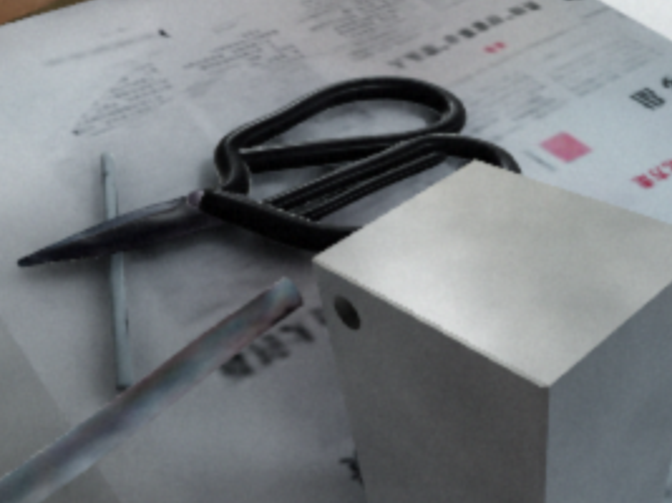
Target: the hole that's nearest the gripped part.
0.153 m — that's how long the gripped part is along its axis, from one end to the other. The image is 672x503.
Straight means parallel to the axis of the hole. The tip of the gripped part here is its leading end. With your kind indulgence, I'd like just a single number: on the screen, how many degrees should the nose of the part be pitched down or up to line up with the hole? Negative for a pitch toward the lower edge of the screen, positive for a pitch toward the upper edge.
-4°
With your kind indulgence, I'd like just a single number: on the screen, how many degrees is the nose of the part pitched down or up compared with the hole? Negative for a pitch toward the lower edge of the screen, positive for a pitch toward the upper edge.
+4°
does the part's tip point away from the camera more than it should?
no
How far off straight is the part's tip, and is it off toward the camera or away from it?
3°, toward the camera
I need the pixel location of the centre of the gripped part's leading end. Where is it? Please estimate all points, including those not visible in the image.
[293, 291]
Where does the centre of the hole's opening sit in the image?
[346, 313]
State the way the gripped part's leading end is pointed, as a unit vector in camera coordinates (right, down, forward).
[0.72, -0.59, 0.35]
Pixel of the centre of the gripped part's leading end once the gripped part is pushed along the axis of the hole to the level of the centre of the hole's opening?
[324, 271]
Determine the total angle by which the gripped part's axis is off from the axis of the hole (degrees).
6°
